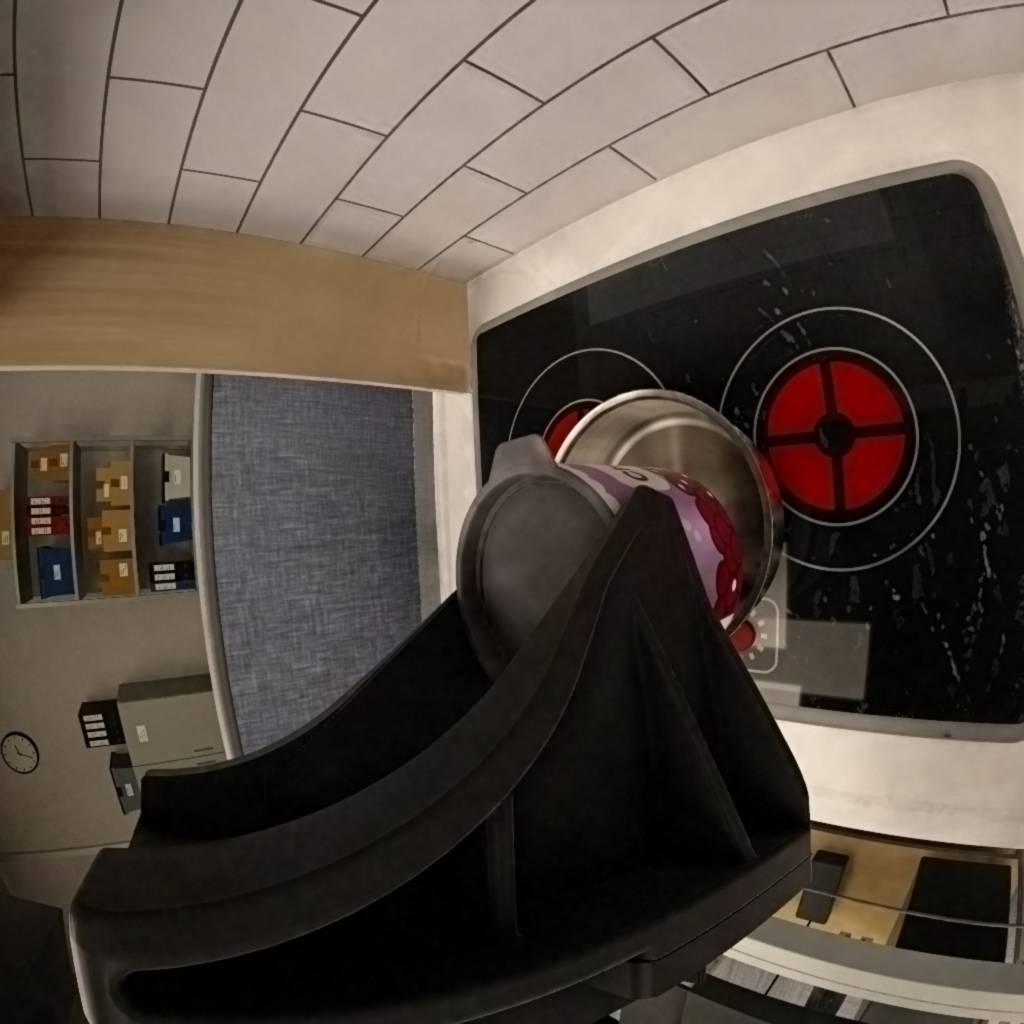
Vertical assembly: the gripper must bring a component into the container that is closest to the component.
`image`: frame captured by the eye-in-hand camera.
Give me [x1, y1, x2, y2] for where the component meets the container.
[394, 190, 1024, 820]
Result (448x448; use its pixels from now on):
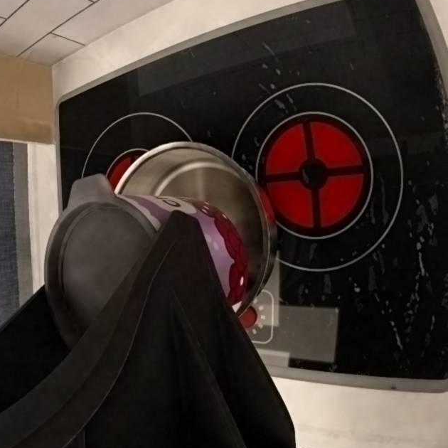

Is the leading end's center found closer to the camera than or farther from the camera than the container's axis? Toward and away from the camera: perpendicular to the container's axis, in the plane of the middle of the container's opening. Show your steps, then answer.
Leading end at (184, 267), container at (175, 241)
Gap along the axis ≈ 9.9 mm
Pushed straight in, it lands at (195, 265)
Its miss has a component of 16.4 px closer to the camera
Scale that way ≈ 1.72 px/mm
Offset = 16.4 / 1.72 = 9.5 mm
Answer: closer

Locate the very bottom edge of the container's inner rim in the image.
(187, 334)

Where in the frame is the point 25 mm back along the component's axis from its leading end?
(150, 275)

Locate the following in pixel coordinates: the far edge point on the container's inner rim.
(108, 253)

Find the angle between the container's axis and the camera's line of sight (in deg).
34

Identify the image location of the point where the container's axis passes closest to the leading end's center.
(163, 242)
